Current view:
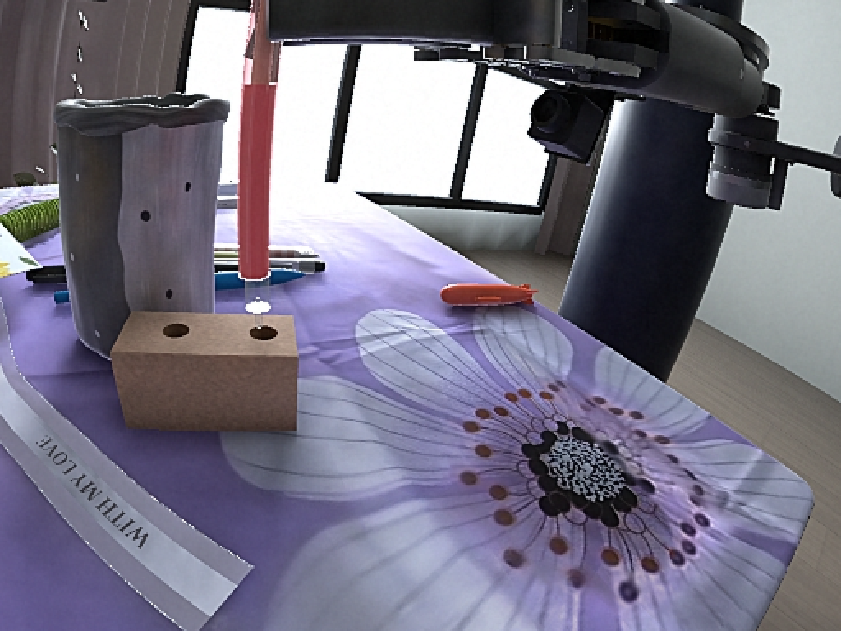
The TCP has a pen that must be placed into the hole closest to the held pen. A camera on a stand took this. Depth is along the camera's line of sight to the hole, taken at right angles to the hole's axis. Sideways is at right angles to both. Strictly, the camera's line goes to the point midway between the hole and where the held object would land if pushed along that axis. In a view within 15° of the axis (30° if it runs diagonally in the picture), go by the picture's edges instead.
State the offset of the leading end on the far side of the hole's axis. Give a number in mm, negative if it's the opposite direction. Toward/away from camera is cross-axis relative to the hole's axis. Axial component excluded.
+3.3

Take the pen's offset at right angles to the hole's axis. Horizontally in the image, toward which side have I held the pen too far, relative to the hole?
The left.

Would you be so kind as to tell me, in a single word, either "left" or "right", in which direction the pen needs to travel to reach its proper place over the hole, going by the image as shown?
right

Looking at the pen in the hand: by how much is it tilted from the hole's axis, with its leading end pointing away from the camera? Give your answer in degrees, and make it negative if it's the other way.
+0.9

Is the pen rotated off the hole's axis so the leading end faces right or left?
Right

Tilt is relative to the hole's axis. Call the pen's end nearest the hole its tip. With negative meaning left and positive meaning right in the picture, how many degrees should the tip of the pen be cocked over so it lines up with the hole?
-3.5°

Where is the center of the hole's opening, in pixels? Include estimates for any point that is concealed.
(263, 332)

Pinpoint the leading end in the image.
(259, 327)

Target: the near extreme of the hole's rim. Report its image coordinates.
(263, 340)

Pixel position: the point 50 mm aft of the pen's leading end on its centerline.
(257, 176)

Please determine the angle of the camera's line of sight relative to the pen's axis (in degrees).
60.4°

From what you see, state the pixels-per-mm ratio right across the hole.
3.0

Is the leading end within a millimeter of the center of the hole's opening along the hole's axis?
Yes

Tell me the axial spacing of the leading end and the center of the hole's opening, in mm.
0.1 mm

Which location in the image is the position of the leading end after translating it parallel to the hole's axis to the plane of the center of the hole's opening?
(259, 327)

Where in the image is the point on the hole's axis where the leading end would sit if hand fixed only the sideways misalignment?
(263, 332)
